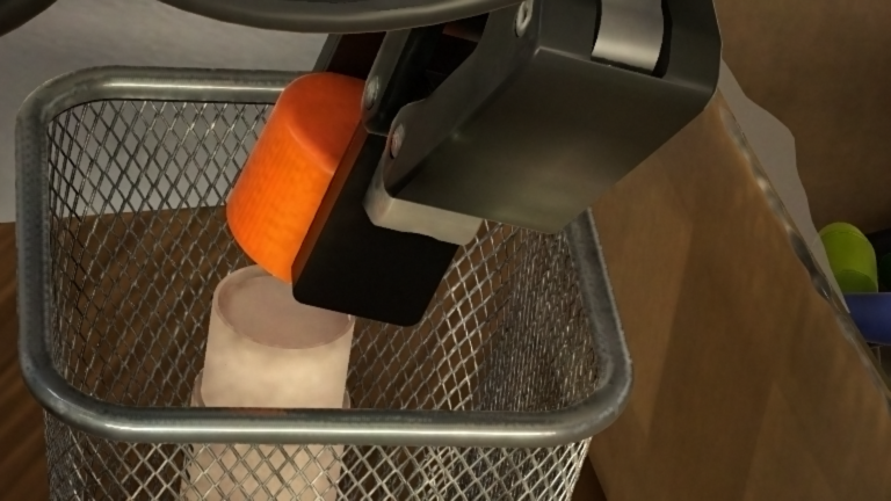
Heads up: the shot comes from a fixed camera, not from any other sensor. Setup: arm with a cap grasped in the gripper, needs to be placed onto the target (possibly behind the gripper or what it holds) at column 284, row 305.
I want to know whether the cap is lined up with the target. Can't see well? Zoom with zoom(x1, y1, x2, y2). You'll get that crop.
zoom(120, 130, 410, 420)
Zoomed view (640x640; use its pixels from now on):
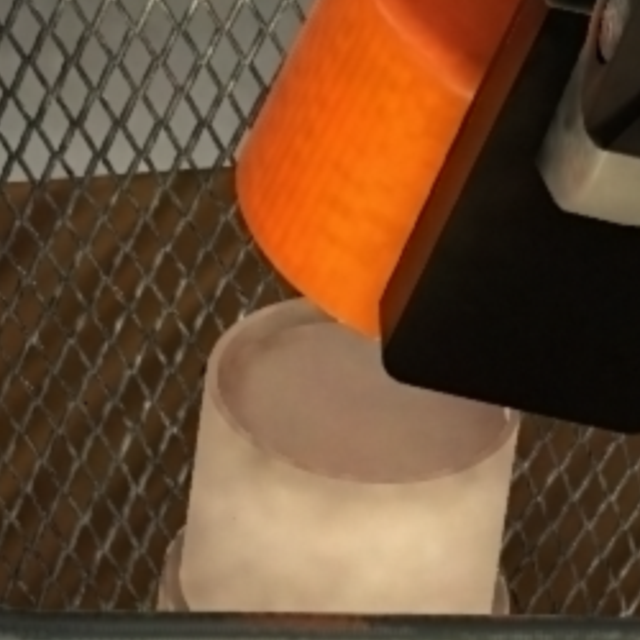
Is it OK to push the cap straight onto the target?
Not yet. Swing the cap's tail end 15° left and 4° away from the camera, pivoting on its leading end. Shift the cap 1.9 mm left and 1.3 mm away from the camera. Then push it straight on.
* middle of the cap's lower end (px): (410, 231)
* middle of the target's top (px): (364, 386)
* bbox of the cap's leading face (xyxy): [234, 102, 582, 364]
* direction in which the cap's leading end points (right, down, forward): [-0.39, 0.71, 0.59]
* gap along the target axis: 15.6 mm
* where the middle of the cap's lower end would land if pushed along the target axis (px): (387, 400)
